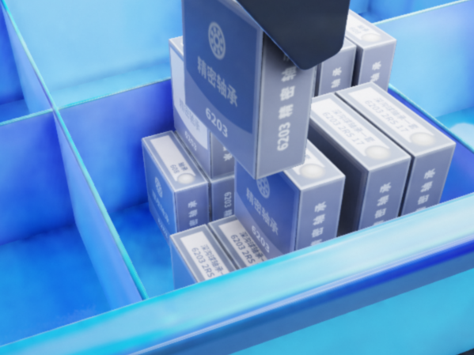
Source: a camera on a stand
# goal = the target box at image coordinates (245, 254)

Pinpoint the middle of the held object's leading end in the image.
[240, 132]
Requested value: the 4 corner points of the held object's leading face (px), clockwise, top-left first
[184, 104], [228, 91], [305, 164], [254, 181]
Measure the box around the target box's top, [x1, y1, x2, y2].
[208, 213, 285, 298]
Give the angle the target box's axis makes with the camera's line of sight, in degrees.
45 degrees
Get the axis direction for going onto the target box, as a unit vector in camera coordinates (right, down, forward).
[0.09, 0.74, 0.66]
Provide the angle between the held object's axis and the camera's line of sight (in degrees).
56 degrees
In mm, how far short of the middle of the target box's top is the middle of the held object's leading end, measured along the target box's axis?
58.9 mm
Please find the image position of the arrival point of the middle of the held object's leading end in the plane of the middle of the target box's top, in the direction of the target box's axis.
[238, 268]
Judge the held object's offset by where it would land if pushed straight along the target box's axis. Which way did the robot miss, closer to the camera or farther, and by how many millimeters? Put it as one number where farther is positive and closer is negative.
-7.2 mm
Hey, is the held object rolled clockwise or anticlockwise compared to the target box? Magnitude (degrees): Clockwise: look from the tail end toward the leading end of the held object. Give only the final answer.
anticlockwise, 3 degrees
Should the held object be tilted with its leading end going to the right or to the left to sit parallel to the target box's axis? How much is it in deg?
right, 1 degree
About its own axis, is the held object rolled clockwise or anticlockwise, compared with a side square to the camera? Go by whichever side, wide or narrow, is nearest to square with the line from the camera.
anticlockwise
